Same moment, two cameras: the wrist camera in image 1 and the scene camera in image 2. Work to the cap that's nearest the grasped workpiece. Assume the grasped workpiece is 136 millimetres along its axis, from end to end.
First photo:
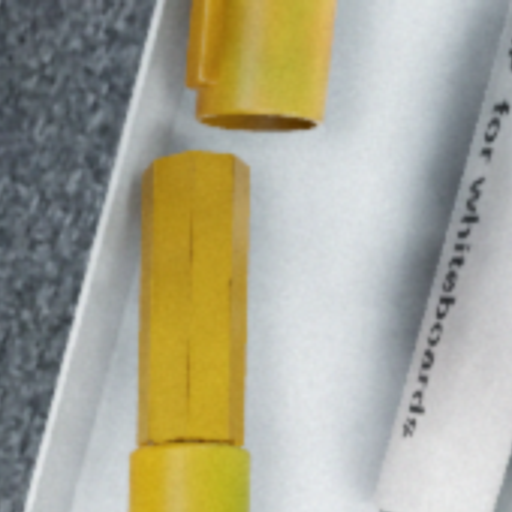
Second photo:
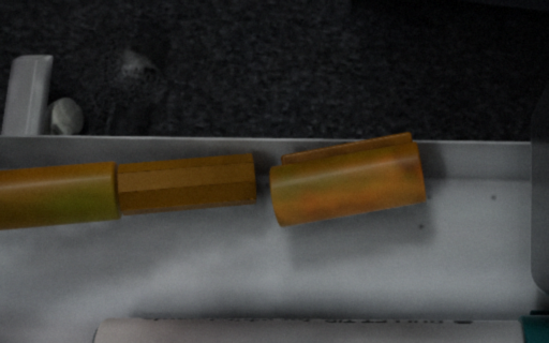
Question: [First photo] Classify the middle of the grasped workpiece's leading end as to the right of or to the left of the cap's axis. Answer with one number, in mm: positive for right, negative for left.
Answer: -7
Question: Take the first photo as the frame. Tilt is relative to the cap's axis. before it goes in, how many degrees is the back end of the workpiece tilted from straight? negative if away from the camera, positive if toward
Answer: +15°
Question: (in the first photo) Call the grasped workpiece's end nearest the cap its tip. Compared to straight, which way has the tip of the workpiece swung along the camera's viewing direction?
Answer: Away from the camera
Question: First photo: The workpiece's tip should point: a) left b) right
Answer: b
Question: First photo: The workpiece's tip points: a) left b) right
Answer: a
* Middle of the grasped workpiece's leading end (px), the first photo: (196, 170)
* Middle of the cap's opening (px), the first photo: (258, 123)
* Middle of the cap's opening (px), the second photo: (276, 197)
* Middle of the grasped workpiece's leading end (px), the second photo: (253, 178)
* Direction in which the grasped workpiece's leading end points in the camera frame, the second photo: [0.99, -0.08, 0.09]
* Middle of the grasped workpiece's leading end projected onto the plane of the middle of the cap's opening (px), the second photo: (275, 175)
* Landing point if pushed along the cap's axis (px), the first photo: (201, 120)
